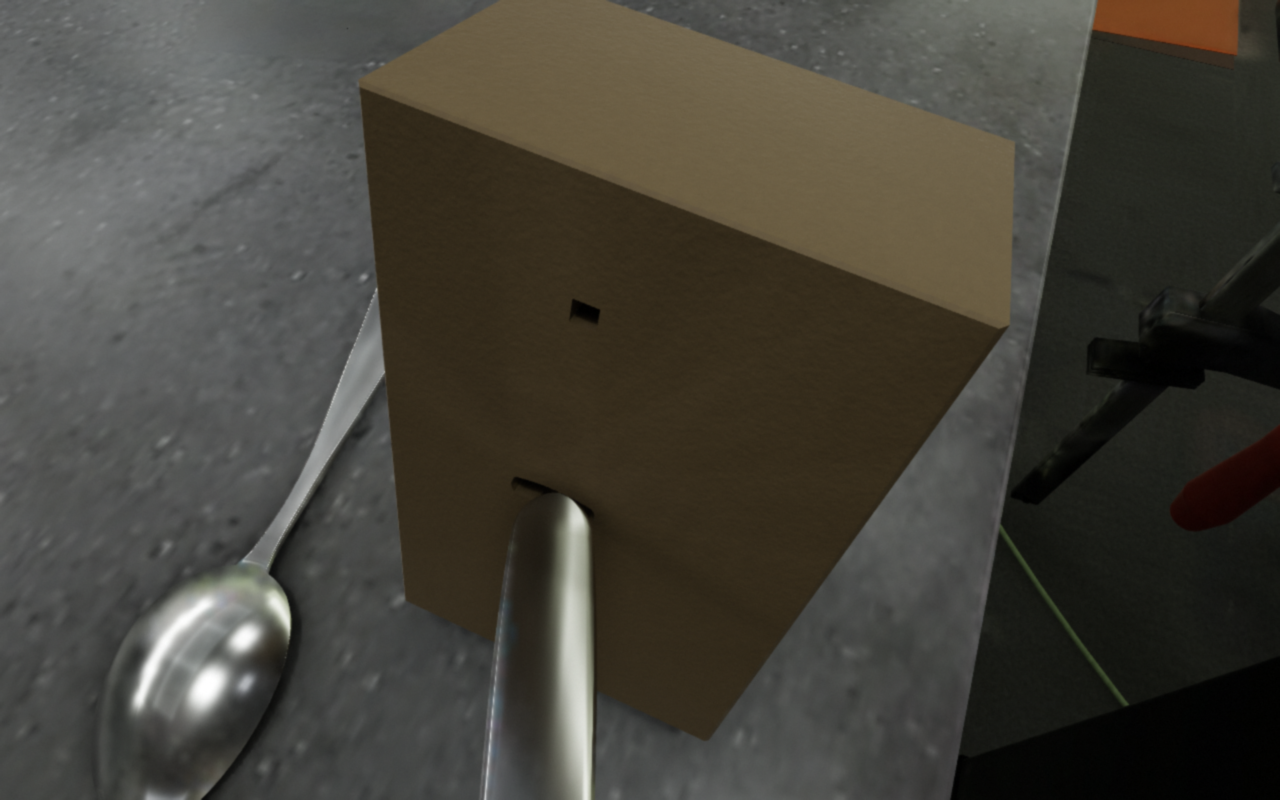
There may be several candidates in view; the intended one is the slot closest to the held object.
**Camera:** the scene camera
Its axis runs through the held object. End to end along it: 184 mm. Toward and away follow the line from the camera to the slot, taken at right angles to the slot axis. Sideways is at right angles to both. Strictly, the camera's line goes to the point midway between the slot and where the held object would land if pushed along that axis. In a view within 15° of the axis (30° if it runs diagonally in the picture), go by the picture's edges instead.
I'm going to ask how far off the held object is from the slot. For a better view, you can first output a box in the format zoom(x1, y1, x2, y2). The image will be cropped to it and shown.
zoom(240, 340, 630, 730)
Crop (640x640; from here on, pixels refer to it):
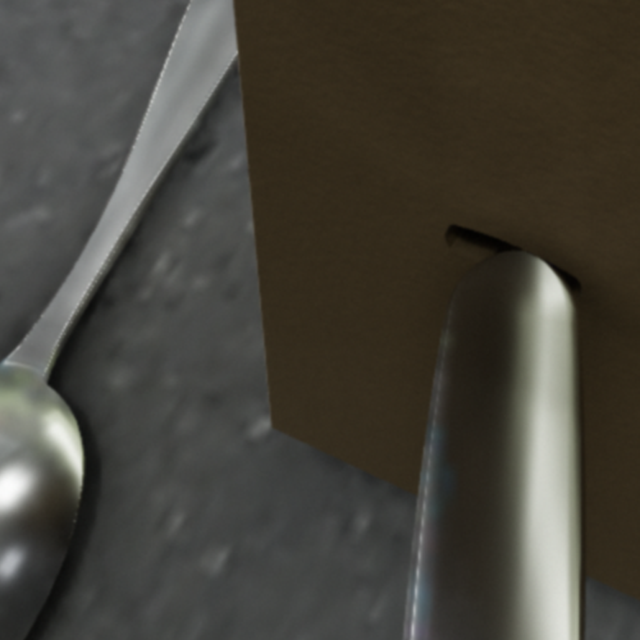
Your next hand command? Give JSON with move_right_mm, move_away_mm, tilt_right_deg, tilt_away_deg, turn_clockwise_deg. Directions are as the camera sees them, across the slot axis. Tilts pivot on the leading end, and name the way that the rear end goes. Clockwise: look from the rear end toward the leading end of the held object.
{"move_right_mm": -0.2, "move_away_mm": 2.4, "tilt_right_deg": -19, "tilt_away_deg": 15, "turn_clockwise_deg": 0}
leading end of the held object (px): (517, 258)
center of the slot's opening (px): (513, 261)
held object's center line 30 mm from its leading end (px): (499, 585)
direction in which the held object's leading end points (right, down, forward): [-0.05, -0.60, 0.80]
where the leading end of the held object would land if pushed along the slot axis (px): (523, 249)
